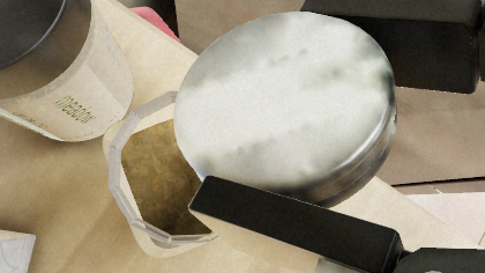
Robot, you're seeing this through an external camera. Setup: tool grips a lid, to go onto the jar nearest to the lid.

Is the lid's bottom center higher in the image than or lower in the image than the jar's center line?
higher
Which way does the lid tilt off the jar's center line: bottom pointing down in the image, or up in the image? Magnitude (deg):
down, 24 deg
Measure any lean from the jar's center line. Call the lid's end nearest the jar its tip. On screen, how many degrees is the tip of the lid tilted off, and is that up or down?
24°, down
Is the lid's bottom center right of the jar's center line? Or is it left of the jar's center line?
right
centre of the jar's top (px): [190, 165]
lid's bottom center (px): [291, 121]
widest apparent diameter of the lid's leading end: 211 px
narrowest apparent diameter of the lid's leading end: 169 px
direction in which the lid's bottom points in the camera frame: [0.16, 0.51, 0.84]
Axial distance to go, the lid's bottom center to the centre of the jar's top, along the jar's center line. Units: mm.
Unclear when looking along the axis: roughly 15 to 28 mm. A look from the side would help.
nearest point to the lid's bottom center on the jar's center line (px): [187, 156]
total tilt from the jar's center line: 33 deg
